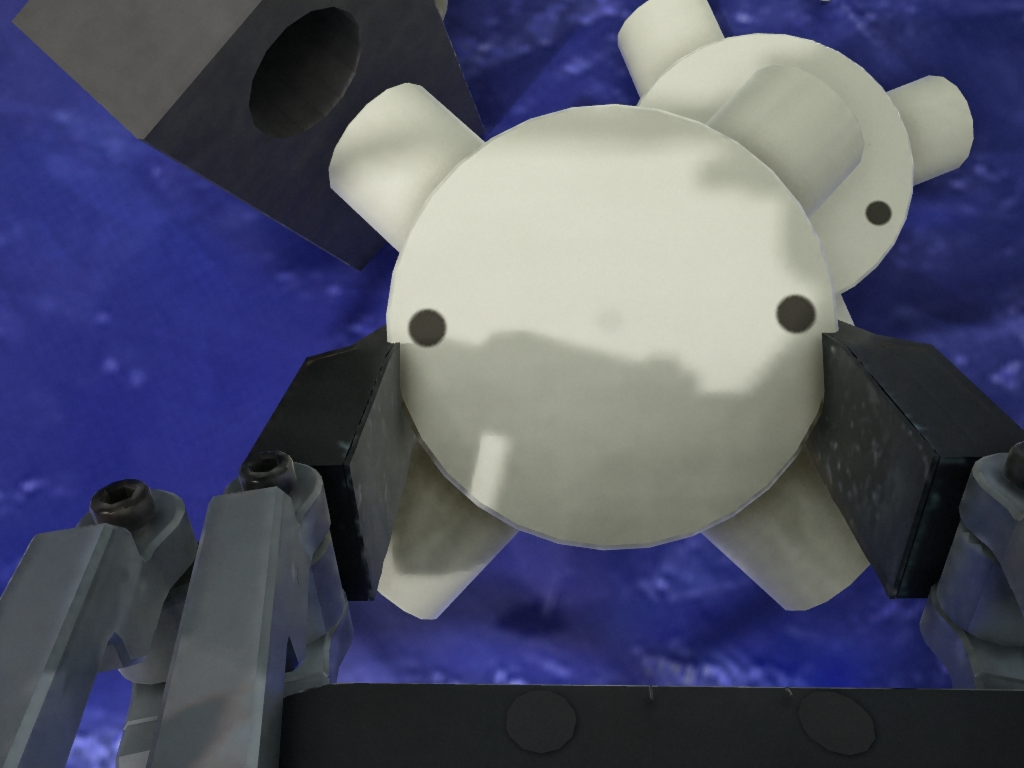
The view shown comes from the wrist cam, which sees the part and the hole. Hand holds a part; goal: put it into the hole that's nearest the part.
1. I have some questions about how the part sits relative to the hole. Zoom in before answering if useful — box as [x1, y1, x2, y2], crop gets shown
[210, 0, 810, 600]
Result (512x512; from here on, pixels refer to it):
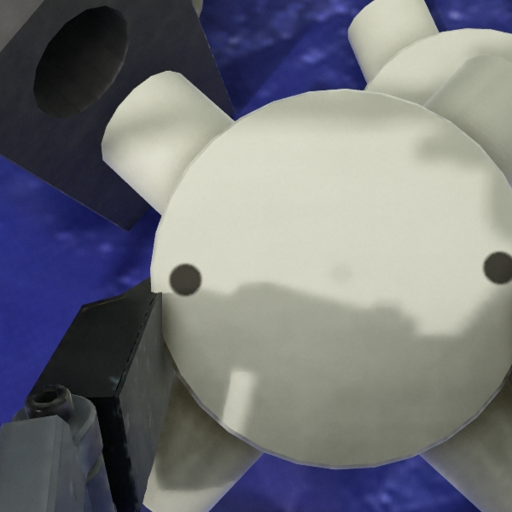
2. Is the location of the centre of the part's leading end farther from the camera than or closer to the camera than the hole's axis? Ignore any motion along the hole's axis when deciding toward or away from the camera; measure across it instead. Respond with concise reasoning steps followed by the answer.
Leading end at [142, 119], hole at [83, 65]
Gap along the axis ≈ 13.4 mm
Pushed straight in, it lands at [98, 80]
Its miss has a component of 20.6 px farther from the camera
Scale that way ≈ 2.77 px/mm
Offset = 20.6 / 2.77 = 7.4 mm
Answer: farther
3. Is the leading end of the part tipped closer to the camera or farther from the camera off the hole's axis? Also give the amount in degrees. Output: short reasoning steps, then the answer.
If it were straight, the part would be seen about 64° from end-on
It's seen about 65° from end-on
Its back end leans 65 - 64 = 1° farther from the camera, so its leading end points closer to the camera
Answer: closer, 1°
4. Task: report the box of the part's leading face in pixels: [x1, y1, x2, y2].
[99, 68, 183, 164]
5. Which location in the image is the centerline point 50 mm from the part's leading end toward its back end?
[314, 276]
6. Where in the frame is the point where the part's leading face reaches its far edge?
[160, 134]
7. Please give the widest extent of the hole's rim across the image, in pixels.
127 px
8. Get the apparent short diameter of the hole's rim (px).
75 px
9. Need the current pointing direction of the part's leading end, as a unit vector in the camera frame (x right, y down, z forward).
[-0.73, -0.68, 0.08]
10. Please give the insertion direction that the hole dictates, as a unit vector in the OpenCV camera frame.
[-0.74, -0.67, 0.11]
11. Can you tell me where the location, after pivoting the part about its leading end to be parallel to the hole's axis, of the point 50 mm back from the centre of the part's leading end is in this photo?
[316, 272]
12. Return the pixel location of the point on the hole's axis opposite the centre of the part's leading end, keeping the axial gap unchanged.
[130, 106]
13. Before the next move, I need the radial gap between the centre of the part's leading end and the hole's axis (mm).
7.4 mm
